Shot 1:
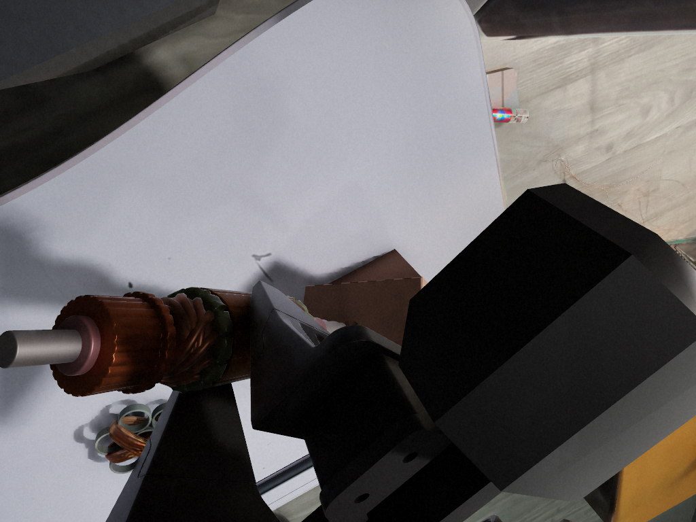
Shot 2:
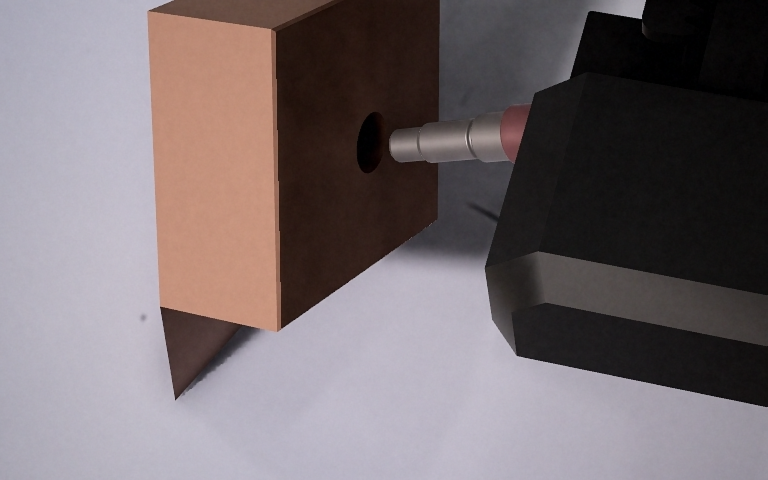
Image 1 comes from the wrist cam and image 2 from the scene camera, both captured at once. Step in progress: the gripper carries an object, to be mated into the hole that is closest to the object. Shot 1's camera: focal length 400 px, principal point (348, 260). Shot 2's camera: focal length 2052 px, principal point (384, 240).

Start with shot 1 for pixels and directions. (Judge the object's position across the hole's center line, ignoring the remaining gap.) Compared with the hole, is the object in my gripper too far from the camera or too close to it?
It's too far from the camera.

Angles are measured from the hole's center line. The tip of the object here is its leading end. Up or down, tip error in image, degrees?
Up 11.5°

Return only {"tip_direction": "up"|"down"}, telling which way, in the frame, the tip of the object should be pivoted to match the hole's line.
{"tip_direction": "down"}

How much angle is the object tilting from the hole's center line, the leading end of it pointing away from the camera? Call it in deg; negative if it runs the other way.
+11.0
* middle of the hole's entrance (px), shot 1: (349, 332)
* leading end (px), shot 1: (341, 329)
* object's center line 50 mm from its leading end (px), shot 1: (298, 331)
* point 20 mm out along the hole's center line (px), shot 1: (332, 324)
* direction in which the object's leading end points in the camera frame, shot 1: [0.38, 0.13, 0.91]
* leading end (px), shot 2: (396, 146)
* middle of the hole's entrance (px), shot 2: (371, 142)
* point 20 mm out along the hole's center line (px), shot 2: (447, 155)
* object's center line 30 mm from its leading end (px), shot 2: (504, 136)
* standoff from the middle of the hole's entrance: 5.4 mm
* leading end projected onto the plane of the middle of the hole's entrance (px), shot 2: (376, 142)
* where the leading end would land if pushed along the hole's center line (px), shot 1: (345, 331)
